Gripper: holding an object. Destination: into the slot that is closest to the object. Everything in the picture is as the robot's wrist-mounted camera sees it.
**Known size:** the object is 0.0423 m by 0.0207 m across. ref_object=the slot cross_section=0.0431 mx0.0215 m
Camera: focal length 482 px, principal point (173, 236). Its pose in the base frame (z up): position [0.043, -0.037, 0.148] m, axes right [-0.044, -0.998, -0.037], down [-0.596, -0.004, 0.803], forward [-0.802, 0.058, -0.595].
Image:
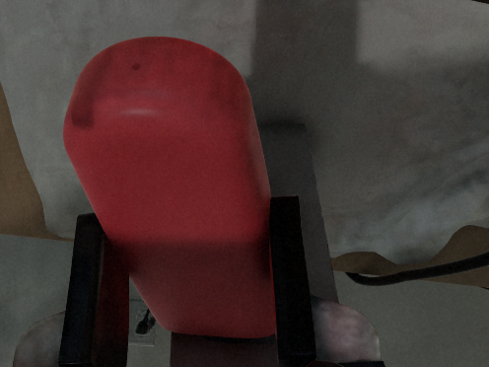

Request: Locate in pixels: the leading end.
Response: (217, 307)
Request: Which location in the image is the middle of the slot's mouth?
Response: (256, 315)
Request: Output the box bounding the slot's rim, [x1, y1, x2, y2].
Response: [195, 289, 319, 344]
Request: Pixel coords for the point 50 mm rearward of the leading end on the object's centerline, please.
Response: (193, 236)
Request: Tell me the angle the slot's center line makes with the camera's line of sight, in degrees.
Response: 28°
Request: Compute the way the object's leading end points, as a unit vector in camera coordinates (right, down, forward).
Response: [0.20, 0.49, 0.85]
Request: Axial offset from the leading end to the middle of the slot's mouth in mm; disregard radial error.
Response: 8 mm
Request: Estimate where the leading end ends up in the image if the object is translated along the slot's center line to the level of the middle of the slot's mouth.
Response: (217, 318)
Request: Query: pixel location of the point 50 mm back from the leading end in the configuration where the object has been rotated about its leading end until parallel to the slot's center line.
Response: (223, 215)
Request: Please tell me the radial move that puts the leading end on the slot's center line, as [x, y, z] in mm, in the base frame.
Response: [0.0, -13.9, -1.2]
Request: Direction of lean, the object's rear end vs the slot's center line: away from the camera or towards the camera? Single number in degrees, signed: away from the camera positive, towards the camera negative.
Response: -8
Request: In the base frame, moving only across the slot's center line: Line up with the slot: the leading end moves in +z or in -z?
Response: -z
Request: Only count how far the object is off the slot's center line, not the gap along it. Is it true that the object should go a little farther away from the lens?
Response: Yes
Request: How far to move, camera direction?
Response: 3 mm away from the camera.
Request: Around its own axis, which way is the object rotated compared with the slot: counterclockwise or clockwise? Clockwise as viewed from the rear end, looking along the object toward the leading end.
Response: Clockwise
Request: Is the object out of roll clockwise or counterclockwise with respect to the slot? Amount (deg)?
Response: Clockwise, 7°
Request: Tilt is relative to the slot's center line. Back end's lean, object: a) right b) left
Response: b
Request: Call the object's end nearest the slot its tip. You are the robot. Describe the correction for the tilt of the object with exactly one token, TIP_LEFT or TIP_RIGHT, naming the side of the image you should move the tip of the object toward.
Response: TIP_LEFT
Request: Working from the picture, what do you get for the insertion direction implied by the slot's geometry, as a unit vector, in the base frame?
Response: [-1.00, 0.00, 0.00]
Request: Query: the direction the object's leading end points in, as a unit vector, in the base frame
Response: [-0.98, -0.15, -0.12]
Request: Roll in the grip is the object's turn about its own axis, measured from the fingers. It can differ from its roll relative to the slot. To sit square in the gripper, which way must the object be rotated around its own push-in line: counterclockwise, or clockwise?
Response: It must be rotated counterclockwise, by 7 degrees.
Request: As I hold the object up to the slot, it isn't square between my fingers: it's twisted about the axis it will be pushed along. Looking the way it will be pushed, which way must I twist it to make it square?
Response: Counterclockwise
